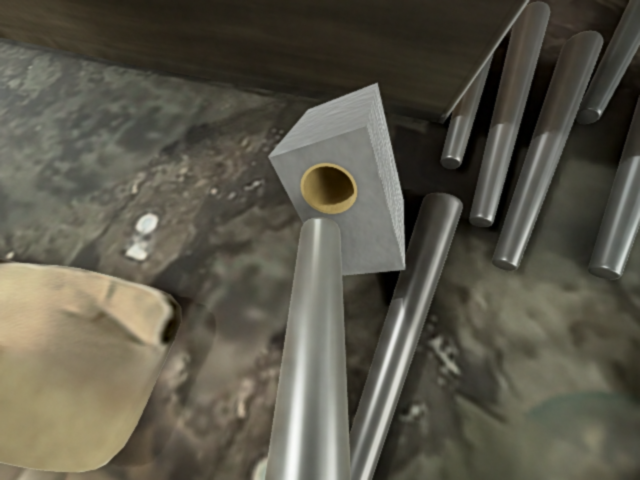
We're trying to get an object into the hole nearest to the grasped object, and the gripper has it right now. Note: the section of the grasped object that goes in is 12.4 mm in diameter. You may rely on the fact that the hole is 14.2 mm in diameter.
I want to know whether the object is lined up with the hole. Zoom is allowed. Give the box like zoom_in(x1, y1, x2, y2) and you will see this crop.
zoom_in(170, 140, 470, 440)
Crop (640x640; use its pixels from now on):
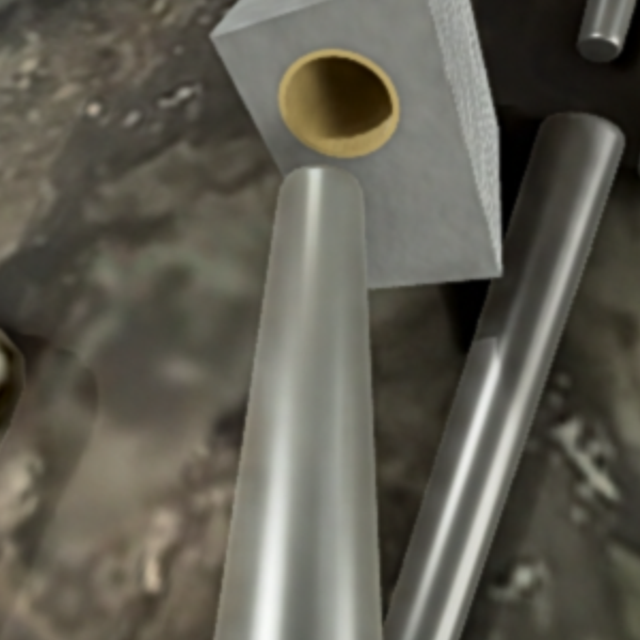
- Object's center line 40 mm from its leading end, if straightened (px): (202, 531)
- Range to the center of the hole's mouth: 7.3 cm

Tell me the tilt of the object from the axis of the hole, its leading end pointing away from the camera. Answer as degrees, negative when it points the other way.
-8

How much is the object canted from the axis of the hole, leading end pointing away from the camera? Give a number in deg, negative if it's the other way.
-8
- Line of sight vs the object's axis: 51 degrees
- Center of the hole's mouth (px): (337, 107)
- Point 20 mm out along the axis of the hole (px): (299, 207)
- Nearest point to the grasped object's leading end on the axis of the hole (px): (322, 147)
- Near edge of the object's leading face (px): (332, 162)
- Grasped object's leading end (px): (321, 189)

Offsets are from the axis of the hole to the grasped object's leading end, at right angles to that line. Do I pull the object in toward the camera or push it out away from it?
Pull it in toward the camera, 6.2 mm.

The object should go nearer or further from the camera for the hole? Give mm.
Nearer, 6.2 mm.
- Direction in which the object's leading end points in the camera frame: [0.04, -0.80, 0.60]
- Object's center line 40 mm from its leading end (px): (302, 566)

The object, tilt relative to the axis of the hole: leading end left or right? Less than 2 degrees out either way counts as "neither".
Left
